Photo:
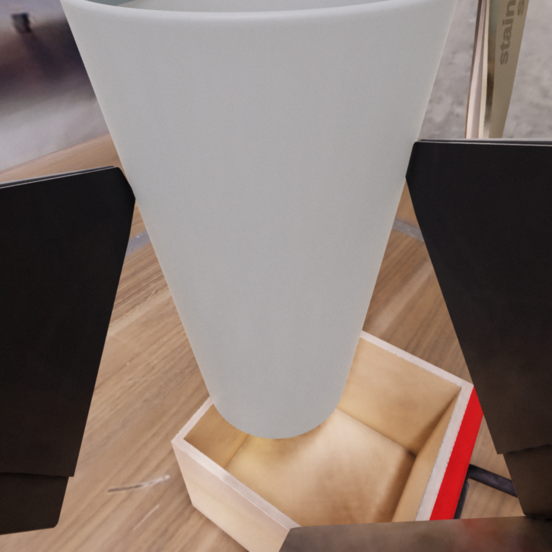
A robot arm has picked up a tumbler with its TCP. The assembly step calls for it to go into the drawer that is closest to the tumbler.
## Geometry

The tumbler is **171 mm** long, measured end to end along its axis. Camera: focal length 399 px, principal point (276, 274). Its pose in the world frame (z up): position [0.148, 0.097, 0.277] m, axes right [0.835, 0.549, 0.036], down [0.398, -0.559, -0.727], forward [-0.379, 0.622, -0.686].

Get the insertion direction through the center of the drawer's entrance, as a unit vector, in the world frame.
[0.00, 0.00, -1.00]
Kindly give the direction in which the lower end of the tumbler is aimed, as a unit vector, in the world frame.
[0.04, 0.04, -1.00]
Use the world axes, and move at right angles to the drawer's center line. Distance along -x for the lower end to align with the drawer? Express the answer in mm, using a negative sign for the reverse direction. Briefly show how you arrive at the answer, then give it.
Move right ≈ 30.7 mm, along [0.92, 0.39, 0.00]
Move to the far side ≈ -14.1 mm, along [-0.39, 0.92, 0.00]
x: 30.7 × 0.92 + -14.1 × -0.39 = 33.7 mm
=> -33.7
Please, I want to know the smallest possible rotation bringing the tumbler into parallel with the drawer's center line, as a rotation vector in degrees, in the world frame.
[-2, 2, 0]
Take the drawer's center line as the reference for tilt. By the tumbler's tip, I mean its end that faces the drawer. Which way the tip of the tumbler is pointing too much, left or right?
It points too much to the right.
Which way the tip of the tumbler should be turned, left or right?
It should be turned to the left.
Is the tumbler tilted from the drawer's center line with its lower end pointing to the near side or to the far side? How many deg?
Far side, 1 degree
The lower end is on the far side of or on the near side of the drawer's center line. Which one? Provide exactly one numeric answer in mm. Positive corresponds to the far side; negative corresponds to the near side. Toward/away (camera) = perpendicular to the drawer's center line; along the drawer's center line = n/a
14.1
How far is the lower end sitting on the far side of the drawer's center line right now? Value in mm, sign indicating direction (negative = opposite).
14.1
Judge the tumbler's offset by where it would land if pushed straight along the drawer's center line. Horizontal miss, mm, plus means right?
-30.7 mm
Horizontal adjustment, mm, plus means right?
30.7 mm
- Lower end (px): (276, 372)
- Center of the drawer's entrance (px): (330, 411)
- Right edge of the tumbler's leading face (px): (344, 383)
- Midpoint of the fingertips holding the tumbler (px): (265, 168)
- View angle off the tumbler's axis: 32 degrees
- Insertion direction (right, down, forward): [-0.04, 0.73, 0.69]
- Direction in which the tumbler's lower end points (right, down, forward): [0.02, 0.72, 0.70]
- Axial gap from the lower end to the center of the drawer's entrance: 3.9 mm
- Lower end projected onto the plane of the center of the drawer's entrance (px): (276, 376)
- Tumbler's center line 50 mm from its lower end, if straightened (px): (280, 309)
